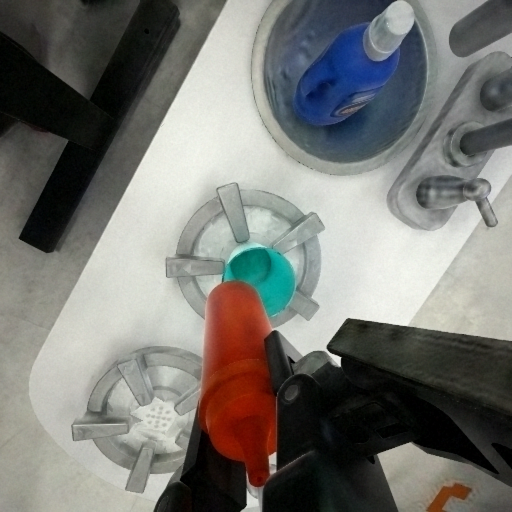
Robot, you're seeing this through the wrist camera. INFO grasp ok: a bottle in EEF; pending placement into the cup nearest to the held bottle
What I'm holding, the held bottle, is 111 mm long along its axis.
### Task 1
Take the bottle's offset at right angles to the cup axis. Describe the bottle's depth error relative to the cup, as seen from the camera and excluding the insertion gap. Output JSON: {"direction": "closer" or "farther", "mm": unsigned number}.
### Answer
{"direction": "farther", "mm": 9.6}
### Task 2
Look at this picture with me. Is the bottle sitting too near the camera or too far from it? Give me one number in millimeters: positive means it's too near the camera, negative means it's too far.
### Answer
-9.6 mm
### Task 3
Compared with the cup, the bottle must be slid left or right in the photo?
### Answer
Right
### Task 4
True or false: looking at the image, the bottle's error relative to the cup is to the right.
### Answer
False
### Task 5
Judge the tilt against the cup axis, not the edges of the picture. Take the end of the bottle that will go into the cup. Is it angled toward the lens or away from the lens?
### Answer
Toward the lens
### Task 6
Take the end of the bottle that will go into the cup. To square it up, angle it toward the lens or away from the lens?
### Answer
Away from the lens
